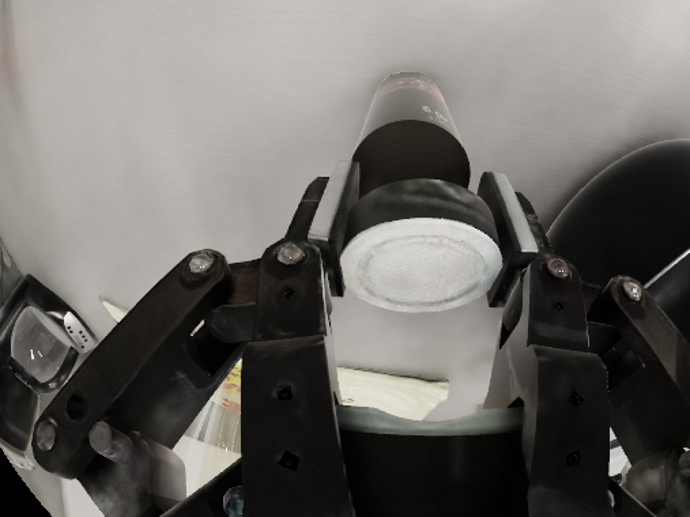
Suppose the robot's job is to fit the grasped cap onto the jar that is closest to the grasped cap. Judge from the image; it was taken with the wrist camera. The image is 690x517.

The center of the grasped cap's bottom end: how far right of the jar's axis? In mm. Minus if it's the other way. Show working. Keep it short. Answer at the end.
Leading end at [419, 236], jar at [410, 177]
Gap along the axis ≈ 26.3 mm
Pushed straight on, it lands at [417, 186]
Its miss has a component of 6.5 px right
Scale that way ≈ 3.0 px/mm
Offset = 6.5 / 3.0 = 2.2 mm
Answer: 2.2
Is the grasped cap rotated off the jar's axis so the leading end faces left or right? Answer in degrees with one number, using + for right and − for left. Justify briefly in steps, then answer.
Leading end at [419, 236]
10 mm back along its center line: [420, 267]
If it were straight, that would be at [421, 262]
The difference has a component of 0.6 px left
At about 4.06 px/mm, that's 0.6 / 4.06 = 0.1 mm
Its rear end leans asin(0.1 / 10) = 1° that way, so its leading end points right
Answer: 1
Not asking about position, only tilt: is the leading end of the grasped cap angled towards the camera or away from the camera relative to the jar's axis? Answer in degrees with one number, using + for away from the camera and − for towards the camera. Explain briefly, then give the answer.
Leading end at [419, 236]
10 mm back along its center line: [420, 267]
If it were straight, that would be at [421, 262]
The difference has a component of 5.7 px away from the camera
At about 2.89 px/mm, that's 5.7 / 2.89 = 2.0 mm
Its rear end leans asin(2.0 / 10) = 12° that way, so its leading end points towards the camera
Answer: -12
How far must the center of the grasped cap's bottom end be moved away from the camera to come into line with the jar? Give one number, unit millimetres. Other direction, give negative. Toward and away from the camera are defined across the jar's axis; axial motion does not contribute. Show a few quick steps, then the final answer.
Leading end at [419, 236], jar at [410, 177]
Gap along the axis ≈ 26.3 mm
Pushed straight on, it lands at [417, 186]
Its miss has a component of 9.2 px away from the camera
Scale that way ≈ 2.61 px/mm
Offset = 9.2 / 2.61 = 3.5 mm
Answer: -3.5
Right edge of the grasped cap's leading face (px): [493, 233]
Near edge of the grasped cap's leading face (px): [418, 178]
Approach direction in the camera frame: [0.02, -0.55, 0.83]
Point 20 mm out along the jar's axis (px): [411, 212]
